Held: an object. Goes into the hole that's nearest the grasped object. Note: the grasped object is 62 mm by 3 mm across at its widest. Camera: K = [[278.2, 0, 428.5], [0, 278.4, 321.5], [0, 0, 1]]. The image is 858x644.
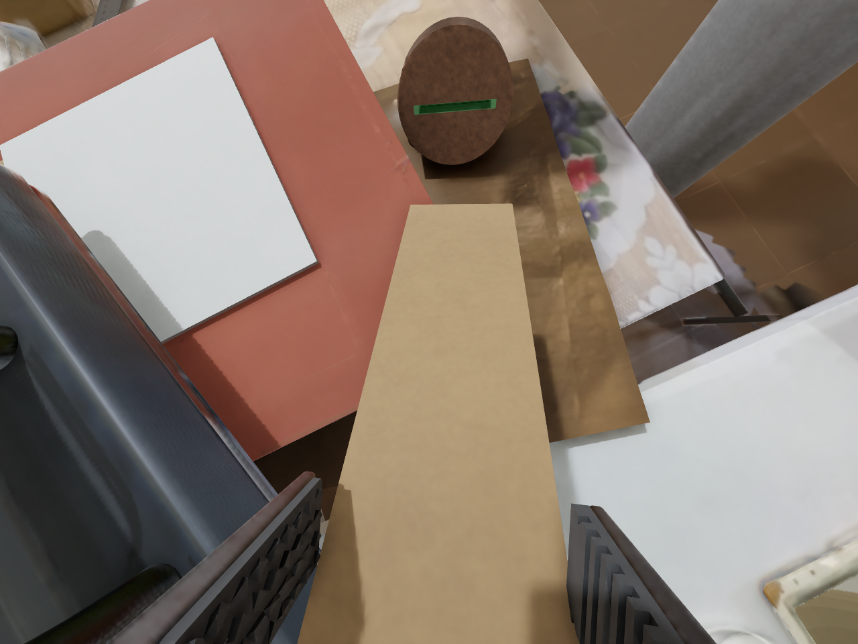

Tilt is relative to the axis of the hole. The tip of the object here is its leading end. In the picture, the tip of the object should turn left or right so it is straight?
left
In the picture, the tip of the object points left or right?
right
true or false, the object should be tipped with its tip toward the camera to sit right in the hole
true
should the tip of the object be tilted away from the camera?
no
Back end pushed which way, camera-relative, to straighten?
Away from the camera.
